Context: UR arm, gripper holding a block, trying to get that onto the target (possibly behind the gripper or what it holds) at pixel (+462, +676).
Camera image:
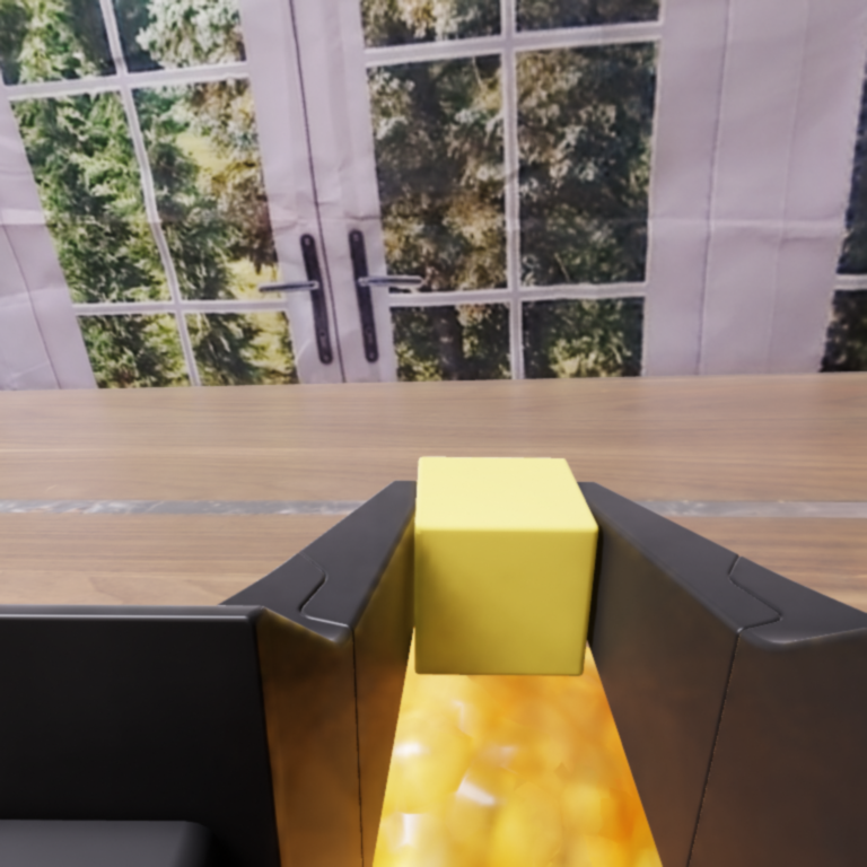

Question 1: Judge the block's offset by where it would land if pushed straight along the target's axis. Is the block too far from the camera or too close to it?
Too close to the camera, by 7 mm.
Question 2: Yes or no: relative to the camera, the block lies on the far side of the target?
No
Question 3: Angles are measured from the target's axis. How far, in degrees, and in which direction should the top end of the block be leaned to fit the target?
5° to the left
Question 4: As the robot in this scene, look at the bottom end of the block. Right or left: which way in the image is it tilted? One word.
left
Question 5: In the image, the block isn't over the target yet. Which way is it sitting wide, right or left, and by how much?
Right, 6 mm
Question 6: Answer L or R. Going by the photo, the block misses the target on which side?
R
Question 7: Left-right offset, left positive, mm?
-6 mm
